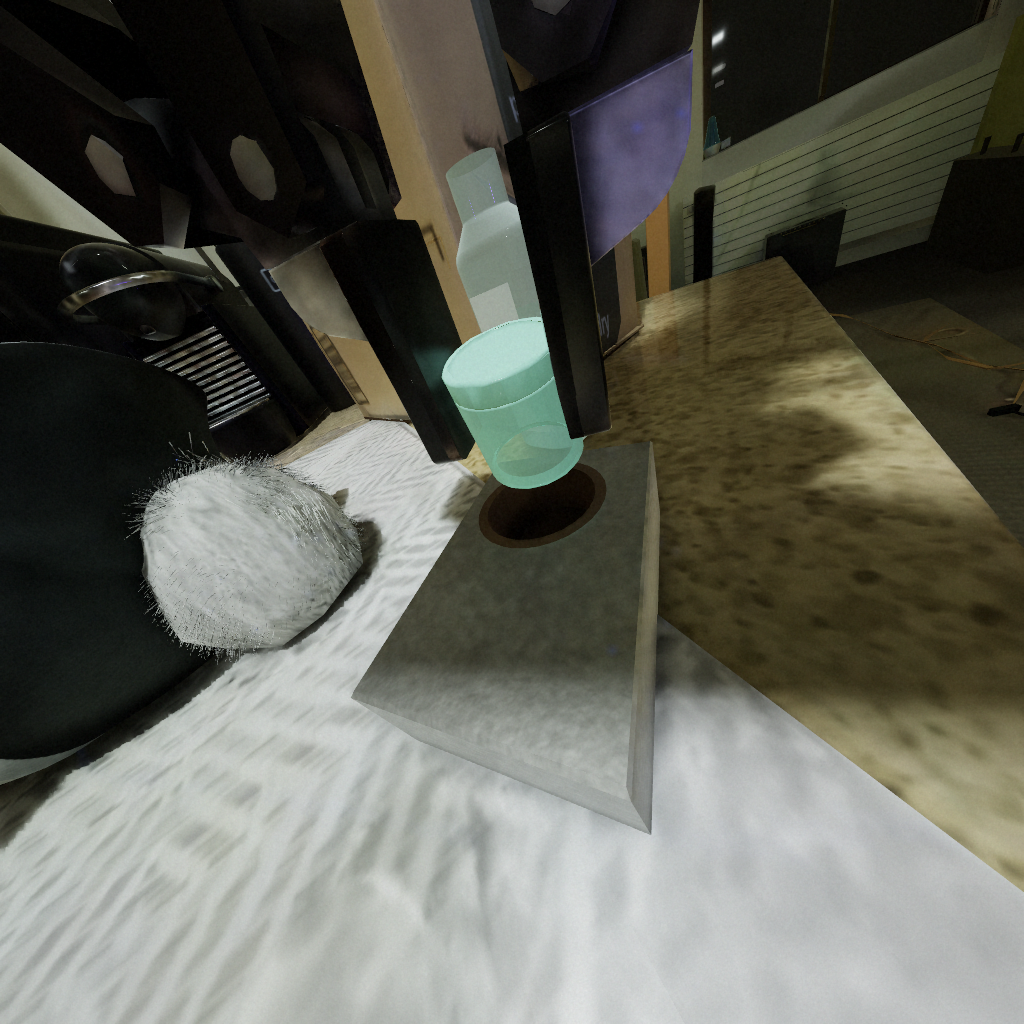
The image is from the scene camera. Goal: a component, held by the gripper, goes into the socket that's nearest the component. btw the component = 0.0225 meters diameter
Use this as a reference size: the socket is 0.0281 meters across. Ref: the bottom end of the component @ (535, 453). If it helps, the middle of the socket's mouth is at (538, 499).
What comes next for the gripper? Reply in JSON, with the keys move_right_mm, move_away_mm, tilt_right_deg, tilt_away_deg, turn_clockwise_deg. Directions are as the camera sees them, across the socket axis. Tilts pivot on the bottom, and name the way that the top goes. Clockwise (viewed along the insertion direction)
{"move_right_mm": -3.2, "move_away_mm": -2.0, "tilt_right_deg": 1, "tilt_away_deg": 12, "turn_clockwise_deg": 0}
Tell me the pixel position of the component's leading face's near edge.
(548, 485)
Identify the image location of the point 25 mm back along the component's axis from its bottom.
(498, 351)
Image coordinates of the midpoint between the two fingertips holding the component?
(523, 425)
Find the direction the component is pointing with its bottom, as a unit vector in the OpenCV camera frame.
[0.33, 0.60, 0.73]
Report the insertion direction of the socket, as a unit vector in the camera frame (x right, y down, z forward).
[0.35, 0.74, 0.57]
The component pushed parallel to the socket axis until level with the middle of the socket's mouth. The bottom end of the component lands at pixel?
(549, 490)
